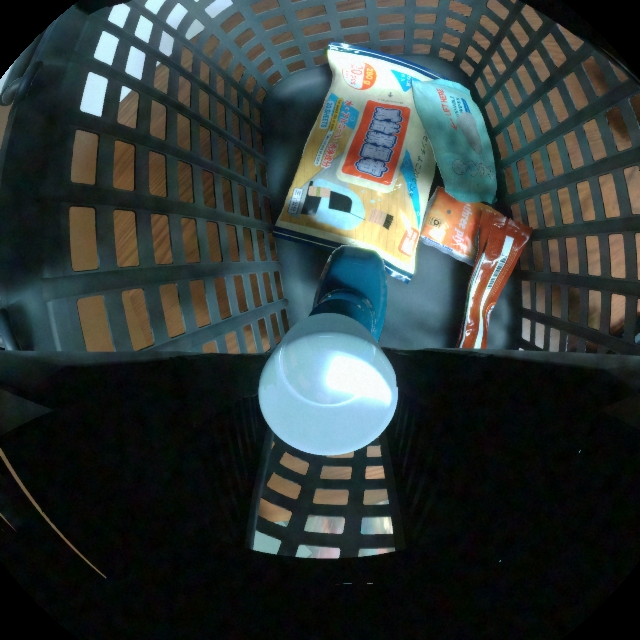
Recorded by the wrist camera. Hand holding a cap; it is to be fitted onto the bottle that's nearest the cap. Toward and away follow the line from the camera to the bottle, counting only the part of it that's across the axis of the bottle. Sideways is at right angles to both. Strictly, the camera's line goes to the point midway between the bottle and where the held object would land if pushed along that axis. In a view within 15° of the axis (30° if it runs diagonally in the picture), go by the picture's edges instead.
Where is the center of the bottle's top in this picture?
(337, 332)
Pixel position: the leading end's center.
(328, 363)
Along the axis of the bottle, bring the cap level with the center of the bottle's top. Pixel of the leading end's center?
(336, 346)
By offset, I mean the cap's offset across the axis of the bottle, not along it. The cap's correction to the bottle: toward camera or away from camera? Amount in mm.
Toward camera, 4.9 mm.
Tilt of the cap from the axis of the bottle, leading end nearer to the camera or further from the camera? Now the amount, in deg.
5° further
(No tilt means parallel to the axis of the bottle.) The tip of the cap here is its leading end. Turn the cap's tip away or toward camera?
toward
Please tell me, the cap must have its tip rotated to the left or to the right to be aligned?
To the right.
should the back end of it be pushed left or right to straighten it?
left
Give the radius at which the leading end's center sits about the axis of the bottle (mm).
5.3
